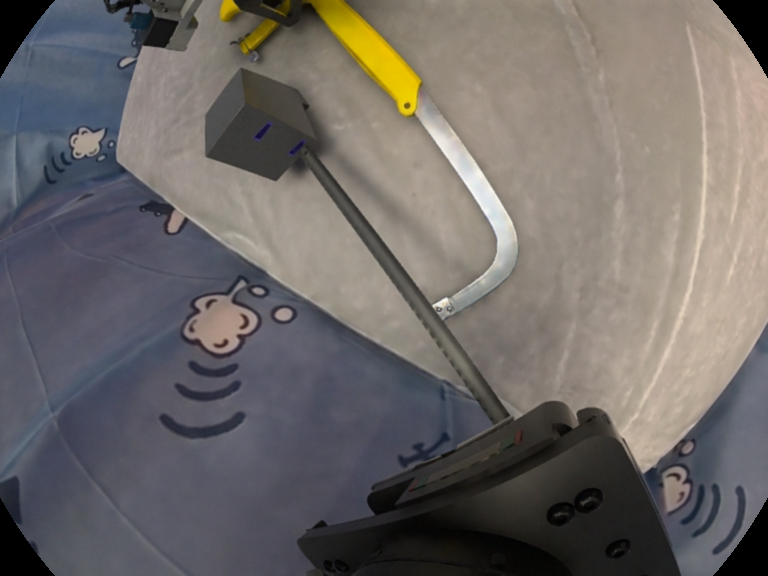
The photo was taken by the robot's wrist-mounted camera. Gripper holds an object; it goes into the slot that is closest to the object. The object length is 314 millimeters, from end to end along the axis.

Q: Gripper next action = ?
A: Tilt the object's rear end 11 degrees to the left and 3 degrees further from the camera, pivoting on its leading end. Move the object 3.2 mm to the left. Then slide it straight in.
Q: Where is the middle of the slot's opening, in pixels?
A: (297, 148)
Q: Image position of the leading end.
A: (302, 148)
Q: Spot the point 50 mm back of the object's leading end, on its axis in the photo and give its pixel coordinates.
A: (331, 187)
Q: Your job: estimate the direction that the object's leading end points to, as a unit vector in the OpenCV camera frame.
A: [-0.55, -0.78, 0.31]
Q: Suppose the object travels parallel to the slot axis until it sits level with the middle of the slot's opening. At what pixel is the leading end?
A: (301, 145)
